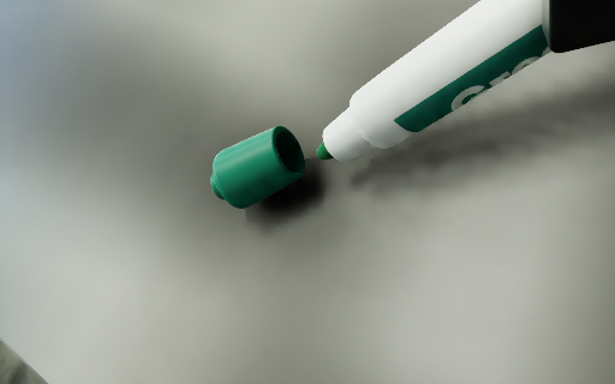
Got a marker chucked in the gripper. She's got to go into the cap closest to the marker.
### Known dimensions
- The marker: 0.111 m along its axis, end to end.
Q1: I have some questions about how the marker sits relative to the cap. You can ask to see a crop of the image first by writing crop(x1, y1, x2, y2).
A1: crop(240, 20, 490, 270)
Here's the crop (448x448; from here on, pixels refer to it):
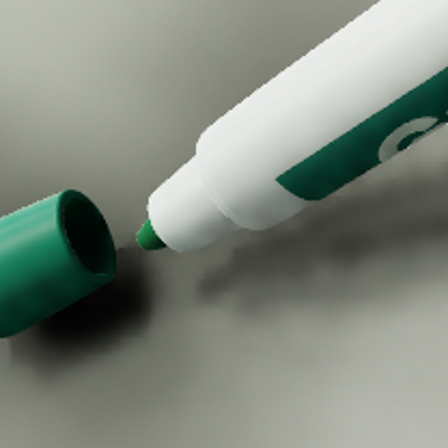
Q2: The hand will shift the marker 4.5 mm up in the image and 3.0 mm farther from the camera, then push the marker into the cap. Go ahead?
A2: Not yet. Tilt the marker's back end 8° down in the image and 11° farther from the camera, pivoting on its leading end. Then make that move, and slide it straight in.
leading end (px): (143, 242)
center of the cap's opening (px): (88, 235)
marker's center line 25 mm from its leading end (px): (256, 166)
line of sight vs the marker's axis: 52°
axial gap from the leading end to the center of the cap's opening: 10.3 mm
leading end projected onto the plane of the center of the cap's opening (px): (91, 264)
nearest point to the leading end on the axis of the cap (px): (139, 212)
